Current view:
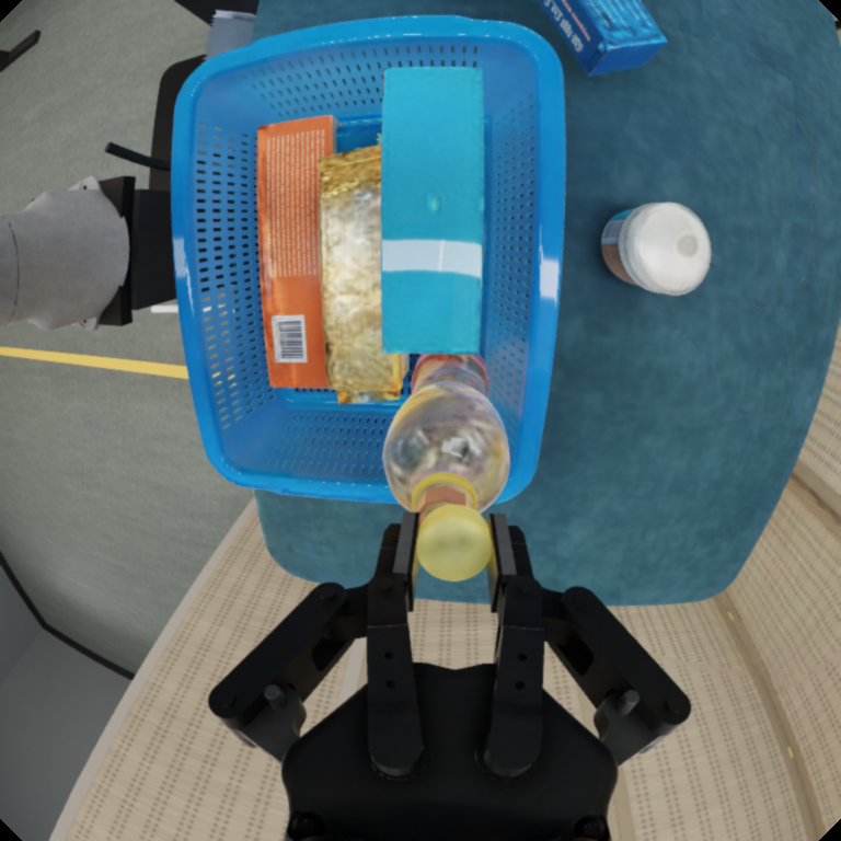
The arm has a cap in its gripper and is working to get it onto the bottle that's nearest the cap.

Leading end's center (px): (454, 535)
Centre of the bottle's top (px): (443, 521)
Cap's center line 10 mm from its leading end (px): (454, 546)
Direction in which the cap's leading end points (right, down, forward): [0.08, -0.18, 0.98]
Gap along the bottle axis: 6.7 mm
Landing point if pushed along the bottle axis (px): (454, 525)
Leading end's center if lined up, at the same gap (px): (442, 531)
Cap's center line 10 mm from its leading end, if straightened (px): (453, 551)
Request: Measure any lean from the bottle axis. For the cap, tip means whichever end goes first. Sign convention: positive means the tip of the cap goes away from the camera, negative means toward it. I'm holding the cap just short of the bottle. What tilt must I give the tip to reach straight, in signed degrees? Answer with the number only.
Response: -14
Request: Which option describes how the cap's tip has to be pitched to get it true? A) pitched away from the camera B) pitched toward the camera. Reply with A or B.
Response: B
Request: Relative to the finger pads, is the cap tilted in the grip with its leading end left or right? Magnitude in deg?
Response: Right, 1°
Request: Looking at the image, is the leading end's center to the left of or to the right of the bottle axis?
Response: Right
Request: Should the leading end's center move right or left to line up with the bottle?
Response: Left
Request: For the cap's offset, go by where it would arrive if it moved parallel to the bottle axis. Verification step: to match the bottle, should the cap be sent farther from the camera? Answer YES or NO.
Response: NO
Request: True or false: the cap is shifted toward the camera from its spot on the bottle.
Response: False
